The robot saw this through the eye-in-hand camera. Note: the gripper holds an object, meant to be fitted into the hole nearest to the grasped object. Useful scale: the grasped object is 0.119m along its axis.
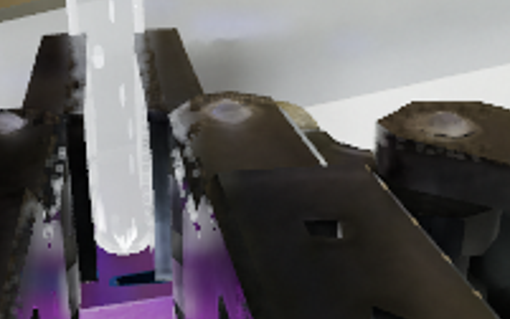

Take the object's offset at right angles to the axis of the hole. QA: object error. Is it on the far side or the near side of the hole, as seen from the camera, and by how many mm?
Far side, 2 mm

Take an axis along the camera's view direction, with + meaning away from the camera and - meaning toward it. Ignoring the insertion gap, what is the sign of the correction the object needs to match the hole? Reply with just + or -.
-

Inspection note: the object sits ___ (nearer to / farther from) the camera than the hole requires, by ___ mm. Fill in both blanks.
Farther from, 2 mm

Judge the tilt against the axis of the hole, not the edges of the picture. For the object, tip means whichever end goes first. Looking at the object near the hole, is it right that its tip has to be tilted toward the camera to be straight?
Yes

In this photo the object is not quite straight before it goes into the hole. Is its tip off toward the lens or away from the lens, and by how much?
Away from the lens, 15°

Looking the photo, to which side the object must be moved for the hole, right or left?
Right

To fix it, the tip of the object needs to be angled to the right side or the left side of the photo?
It needs to be angled to the right side.

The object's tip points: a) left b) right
a

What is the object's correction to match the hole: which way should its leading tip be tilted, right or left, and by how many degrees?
Right, 5 degrees
